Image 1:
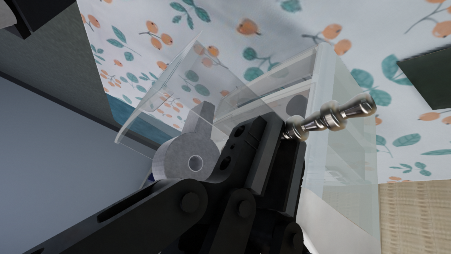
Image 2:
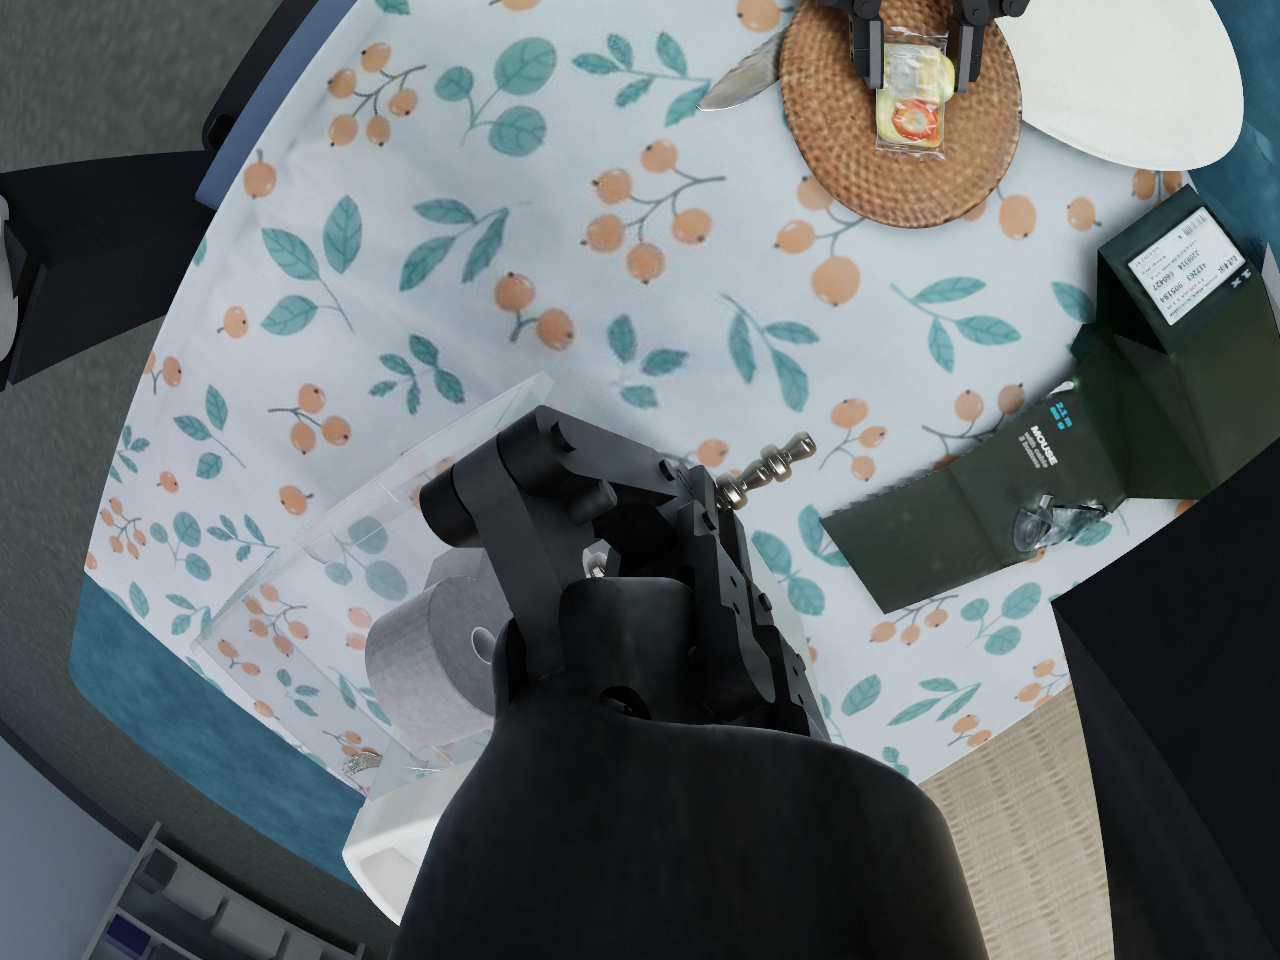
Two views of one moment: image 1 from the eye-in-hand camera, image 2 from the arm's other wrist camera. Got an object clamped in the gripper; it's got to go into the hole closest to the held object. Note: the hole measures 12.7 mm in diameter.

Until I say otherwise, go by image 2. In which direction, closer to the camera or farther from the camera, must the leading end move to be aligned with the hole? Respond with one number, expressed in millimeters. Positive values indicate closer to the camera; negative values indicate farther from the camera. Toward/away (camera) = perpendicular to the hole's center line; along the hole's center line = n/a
-0.4

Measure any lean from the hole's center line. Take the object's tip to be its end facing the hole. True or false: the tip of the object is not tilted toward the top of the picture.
True

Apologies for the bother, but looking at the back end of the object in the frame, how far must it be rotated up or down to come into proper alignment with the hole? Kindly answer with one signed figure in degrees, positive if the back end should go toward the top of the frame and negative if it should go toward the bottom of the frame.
-4°

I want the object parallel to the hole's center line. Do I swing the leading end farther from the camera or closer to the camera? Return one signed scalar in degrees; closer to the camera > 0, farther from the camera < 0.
-7

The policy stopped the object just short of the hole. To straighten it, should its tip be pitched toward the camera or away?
Its tip should be pitched away from the camera.
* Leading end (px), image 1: [227, 153]
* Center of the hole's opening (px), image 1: [195, 163]
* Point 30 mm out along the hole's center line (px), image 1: [214, 160]
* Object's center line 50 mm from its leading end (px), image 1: [297, 128]
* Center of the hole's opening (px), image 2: [485, 645]
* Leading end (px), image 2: [595, 575]
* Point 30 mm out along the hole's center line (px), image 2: [552, 612]
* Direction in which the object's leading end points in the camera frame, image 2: [-0.83, 0.54, 0.15]
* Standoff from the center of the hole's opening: 49.8 mm
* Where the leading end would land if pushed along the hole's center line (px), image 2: [479, 635]
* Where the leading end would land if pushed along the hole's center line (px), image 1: [192, 159]

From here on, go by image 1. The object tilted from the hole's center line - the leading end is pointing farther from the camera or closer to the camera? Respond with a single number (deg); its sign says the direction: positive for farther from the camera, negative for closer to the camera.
-4

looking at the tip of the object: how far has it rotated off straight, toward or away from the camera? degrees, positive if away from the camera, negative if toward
-4°
